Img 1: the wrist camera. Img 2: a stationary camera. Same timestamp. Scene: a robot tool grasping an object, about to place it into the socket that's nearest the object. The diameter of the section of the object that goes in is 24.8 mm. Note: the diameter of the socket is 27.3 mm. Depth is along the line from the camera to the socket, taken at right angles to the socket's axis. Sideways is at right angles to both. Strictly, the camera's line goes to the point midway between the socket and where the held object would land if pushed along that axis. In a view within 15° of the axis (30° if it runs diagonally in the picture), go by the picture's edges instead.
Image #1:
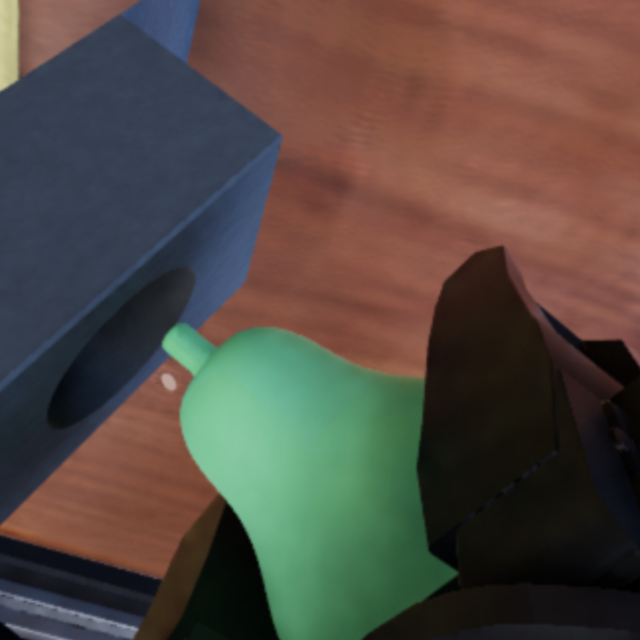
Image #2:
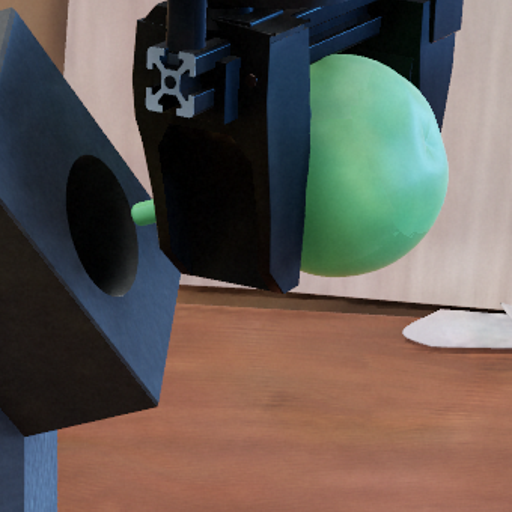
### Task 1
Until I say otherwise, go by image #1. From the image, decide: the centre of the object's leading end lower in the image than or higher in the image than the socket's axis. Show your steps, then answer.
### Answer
Leading end at (170, 332), socket at (125, 347)
Gap along the axis ≈ 4.1 mm
Pushed straight in, it lands at (147, 313)
Its miss has a component of 40.5 px toward the top of the picture
Scale that way ≈ 7.77 px/mm
Offset = 40.5 / 7.77 = 5.2 mm
So: Higher
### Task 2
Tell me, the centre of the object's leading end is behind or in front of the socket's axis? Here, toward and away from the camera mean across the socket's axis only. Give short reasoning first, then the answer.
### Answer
Image #1: leading end at (170, 332), socket at (125, 347)
Image #2: leading end at (135, 215), socket at (102, 225)
Let g be the gap along the axis, d the offset away from image #1's camera, and s the offset downward in image #1
s ≈ -5.2 mm
In image #1 it looks 3.0 mm out along the axis: 0.96 g + 0.28 d + 0.01 s = 3.0
In image #2 it looks -0.2 mm across the axis (down is positive): 0.87 d - 0.49 s = -0.2
Solving: g = 4.1 mm, d = -3.2 mm
So: In front
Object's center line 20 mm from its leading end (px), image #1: (289, 431)
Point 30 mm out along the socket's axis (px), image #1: (299, 496)
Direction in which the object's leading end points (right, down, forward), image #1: [-0.78, -0.60, 0.19]
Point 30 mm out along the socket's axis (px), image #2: (244, 188)
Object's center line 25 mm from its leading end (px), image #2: (253, 186)
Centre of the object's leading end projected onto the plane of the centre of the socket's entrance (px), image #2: (116, 220)
